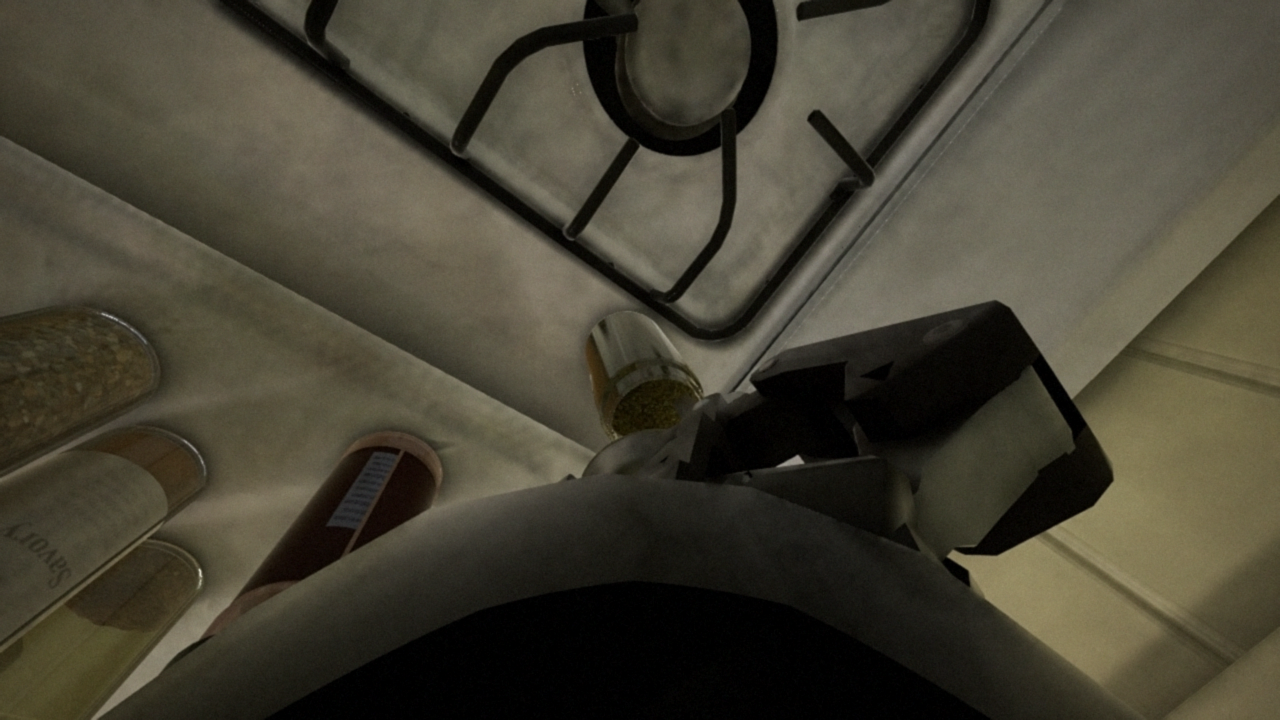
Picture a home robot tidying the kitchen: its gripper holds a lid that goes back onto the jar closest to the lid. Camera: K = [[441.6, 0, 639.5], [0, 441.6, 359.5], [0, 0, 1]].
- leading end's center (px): (648, 488)
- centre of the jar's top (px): (659, 422)
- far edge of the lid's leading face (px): (668, 537)
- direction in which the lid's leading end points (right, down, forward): [-0.18, -0.37, 0.91]
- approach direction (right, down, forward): [-0.18, -0.36, 0.92]
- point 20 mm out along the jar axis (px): (671, 450)

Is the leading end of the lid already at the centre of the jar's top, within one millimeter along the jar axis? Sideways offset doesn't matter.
no
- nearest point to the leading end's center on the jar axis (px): (680, 469)
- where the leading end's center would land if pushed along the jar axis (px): (633, 439)

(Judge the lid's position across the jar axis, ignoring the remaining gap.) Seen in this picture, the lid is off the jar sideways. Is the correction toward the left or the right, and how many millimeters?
Toward the right, 11.8 mm

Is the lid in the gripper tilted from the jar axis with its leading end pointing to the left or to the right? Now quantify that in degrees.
0.0 deg

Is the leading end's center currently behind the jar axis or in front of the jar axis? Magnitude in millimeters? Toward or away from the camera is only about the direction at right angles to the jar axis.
behind, 2.8 mm

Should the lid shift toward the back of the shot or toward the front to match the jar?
Toward the front
